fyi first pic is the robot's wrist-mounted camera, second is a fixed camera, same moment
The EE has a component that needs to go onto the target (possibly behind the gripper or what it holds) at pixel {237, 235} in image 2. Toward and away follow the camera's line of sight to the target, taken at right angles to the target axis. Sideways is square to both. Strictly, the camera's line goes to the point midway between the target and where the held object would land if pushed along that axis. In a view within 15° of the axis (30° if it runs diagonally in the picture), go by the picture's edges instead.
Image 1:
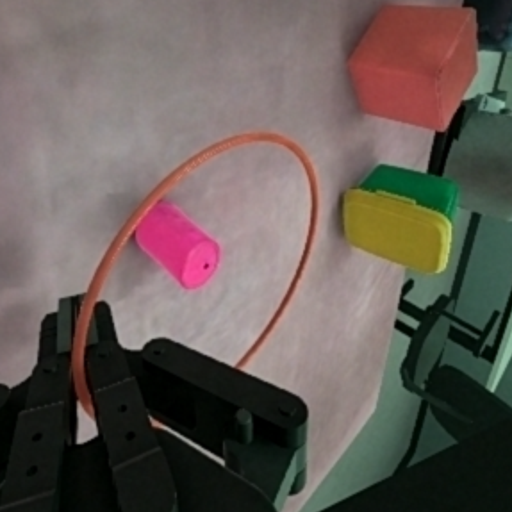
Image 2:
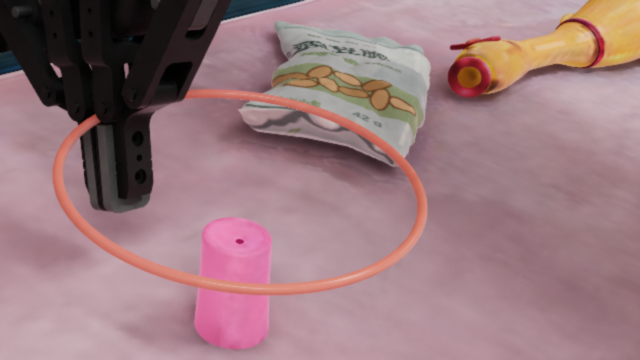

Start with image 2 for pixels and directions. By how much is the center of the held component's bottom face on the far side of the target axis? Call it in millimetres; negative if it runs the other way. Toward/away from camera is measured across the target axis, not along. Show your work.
Image 2: leading end at (244, 181), target at (237, 235)
Image 1: leading end at (221, 280), target at (201, 265)
Let g be the gap along the axis, d the offset away from image 2's camera, and s the offset to the right in image 2
s ≈ -0.6 mm
In image 2 it looks 21.4 mm out along the axis: 0.84 g + 0.54 d = 21.4
In image 1 it looks 11.2 mm out along the axis: 0.8 g - 0.6 d + 0.04 s = 11.2
Solving: g = 20.2 mm, d = 8.2 mm
So: 8.2
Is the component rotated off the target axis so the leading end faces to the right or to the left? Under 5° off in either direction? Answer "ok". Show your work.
Leading end at (244, 181)
10 mm back along its center line: (246, 159)
If it were straight, that would be at (247, 158)
The difference has a component of 0.4 px to the left
At about 2.58 px/mm, that's 0.4 / 2.58 = 0.2 mm
Its tail end leans asin(0.2 / 10) = 1° that way, so its leading end points to the right
So: ok
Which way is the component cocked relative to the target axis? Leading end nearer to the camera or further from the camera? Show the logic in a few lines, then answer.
If it were straight, the component would be seen about 61° from end-on
It's seen about 58° from end-on
Its tail end leans 61 - 58 = 3° nearer to the camera, so its leading end points further from the camera
So: Further
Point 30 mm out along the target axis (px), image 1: (243, 297)
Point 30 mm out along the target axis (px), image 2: (247, 169)
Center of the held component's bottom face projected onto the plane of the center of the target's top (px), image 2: (237, 224)
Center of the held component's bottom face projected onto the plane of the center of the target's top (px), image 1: (193, 259)
